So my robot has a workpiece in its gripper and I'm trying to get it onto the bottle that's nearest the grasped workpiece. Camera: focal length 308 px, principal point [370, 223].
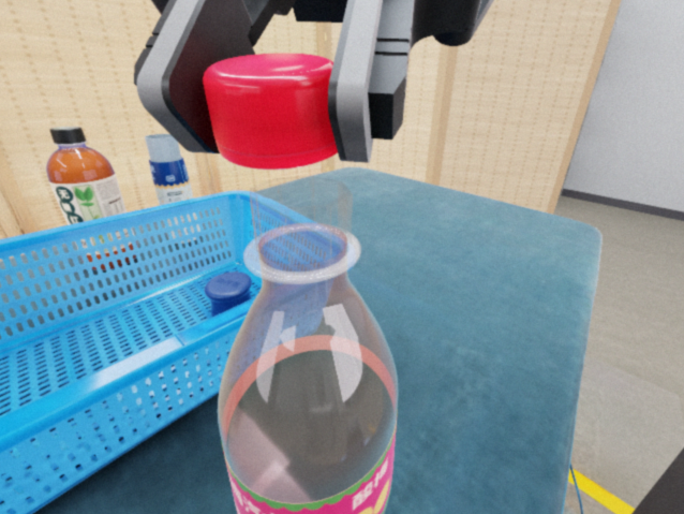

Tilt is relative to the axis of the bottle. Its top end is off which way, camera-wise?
Toward the camera.
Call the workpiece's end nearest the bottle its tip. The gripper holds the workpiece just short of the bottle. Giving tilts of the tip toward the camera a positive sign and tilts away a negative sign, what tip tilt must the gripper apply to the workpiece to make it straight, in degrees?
+12°
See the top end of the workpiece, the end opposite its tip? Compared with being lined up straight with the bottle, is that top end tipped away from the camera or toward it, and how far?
Toward the camera, 12 degrees.
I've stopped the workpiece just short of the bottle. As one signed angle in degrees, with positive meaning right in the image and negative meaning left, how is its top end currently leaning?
-5°
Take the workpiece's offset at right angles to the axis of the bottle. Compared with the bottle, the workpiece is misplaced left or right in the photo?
Left
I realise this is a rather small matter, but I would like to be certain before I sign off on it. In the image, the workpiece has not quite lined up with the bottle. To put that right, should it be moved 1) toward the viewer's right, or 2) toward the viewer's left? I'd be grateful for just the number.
1
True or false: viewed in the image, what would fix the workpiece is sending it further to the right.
True
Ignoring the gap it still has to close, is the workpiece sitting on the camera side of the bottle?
No
